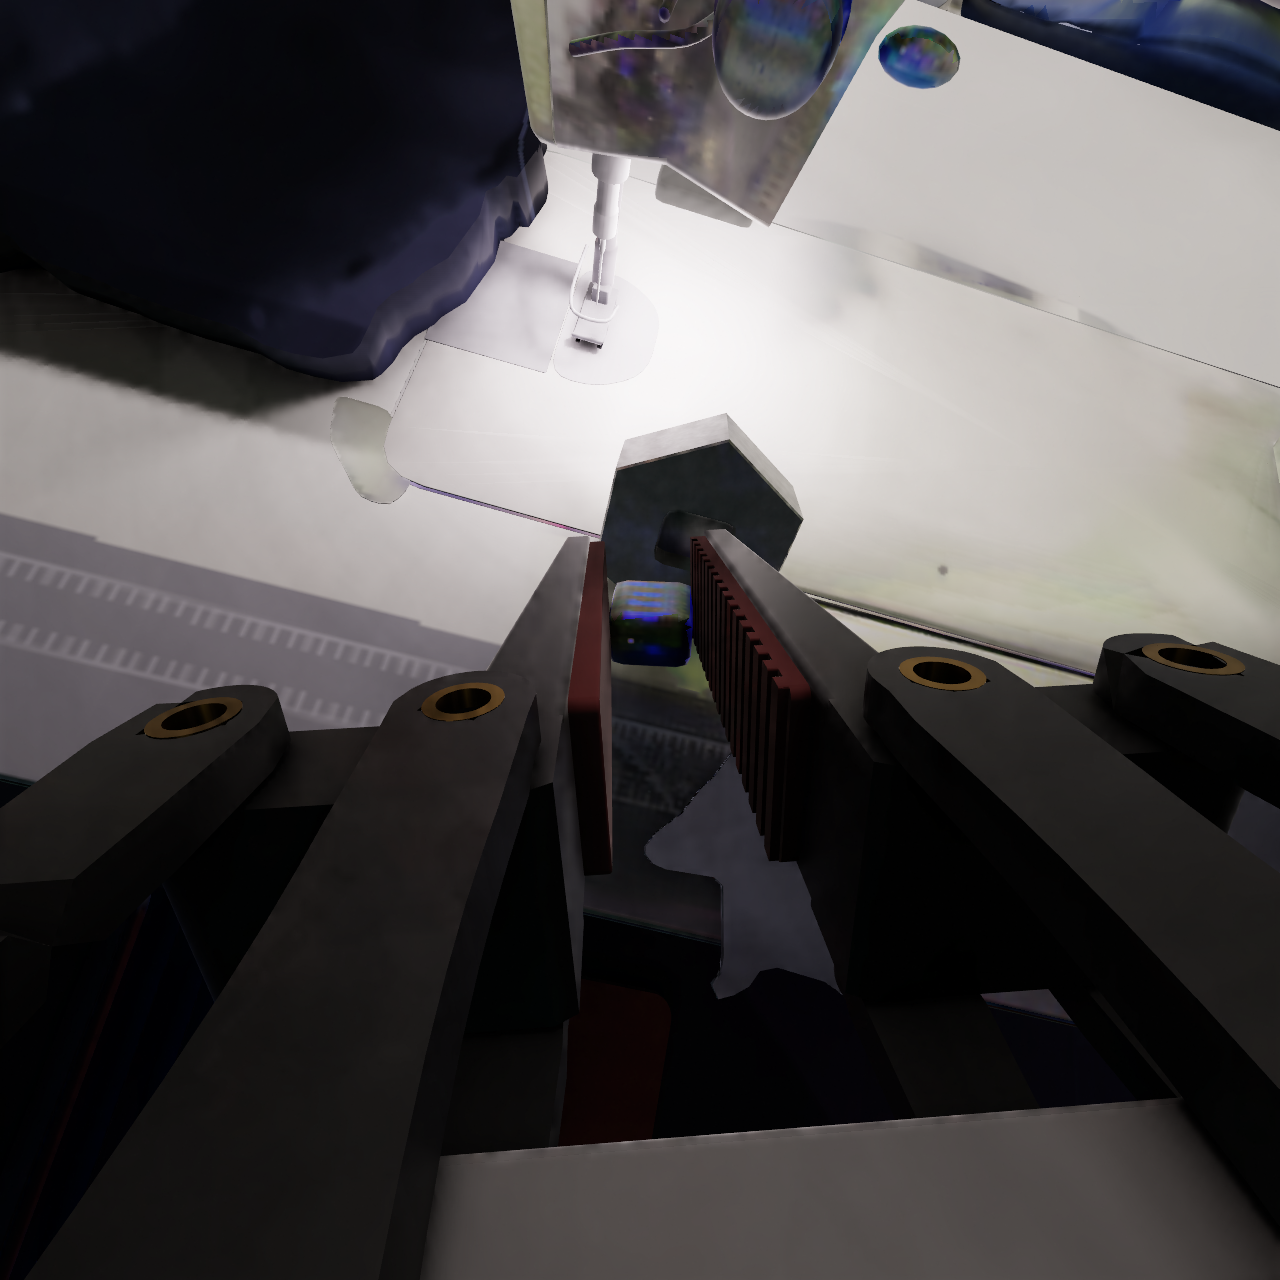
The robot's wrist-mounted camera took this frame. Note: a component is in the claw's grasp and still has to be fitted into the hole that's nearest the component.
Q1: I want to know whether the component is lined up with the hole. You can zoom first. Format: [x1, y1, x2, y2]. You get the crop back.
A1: [520, 390, 830, 700]
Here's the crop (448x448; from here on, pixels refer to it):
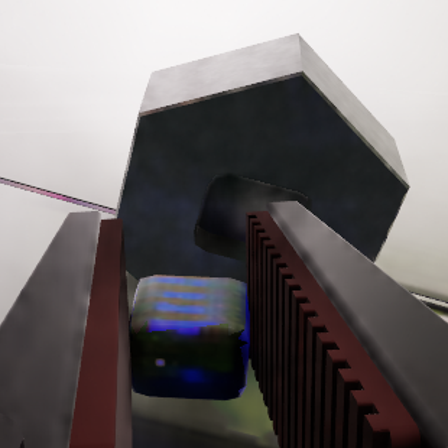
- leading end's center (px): (193, 310)
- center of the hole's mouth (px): (251, 222)
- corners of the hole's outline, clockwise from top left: (212, 168), (317, 197), (288, 273), (189, 247)
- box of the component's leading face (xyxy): [136, 269, 251, 349]
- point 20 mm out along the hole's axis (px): (250, 274)
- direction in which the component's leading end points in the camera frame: [0.08, -0.61, 0.79]
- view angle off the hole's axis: 27°
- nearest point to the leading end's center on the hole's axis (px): (249, 352)
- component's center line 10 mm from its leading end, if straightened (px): (188, 348)
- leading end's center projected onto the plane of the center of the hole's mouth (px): (207, 186)
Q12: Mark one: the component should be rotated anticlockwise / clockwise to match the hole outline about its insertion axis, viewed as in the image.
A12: clockwise
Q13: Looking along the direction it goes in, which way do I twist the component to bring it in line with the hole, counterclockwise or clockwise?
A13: Twist it 14° clockwise.
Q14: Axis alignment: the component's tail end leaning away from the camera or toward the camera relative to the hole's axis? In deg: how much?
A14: 1° away
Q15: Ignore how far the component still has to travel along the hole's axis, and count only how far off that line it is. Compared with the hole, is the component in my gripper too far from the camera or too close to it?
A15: It's too close to the camera.
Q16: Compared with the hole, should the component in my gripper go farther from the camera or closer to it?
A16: It should go farther from the camera.
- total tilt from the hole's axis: 1°
